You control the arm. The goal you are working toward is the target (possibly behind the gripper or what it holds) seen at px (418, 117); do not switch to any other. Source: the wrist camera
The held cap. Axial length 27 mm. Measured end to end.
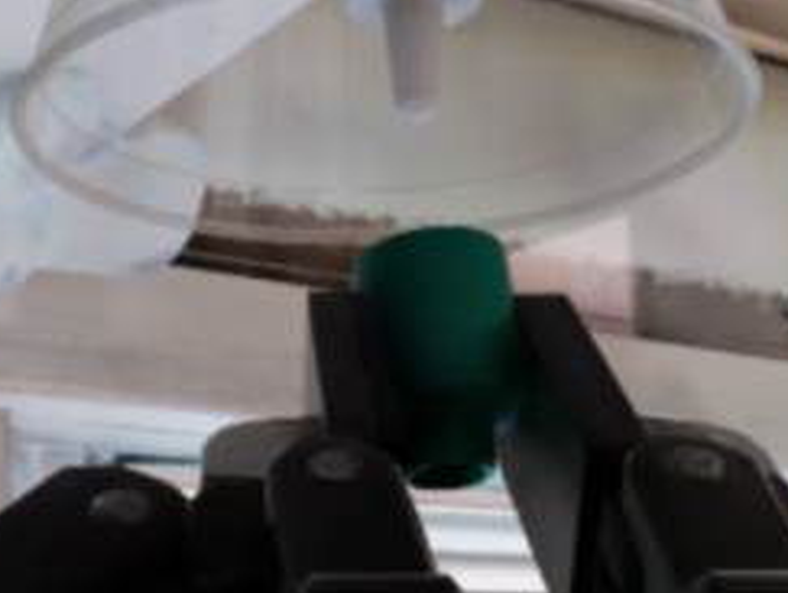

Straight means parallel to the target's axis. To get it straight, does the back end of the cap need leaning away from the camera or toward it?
Away from the camera
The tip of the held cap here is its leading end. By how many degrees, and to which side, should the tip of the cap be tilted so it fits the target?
2.1° to the right
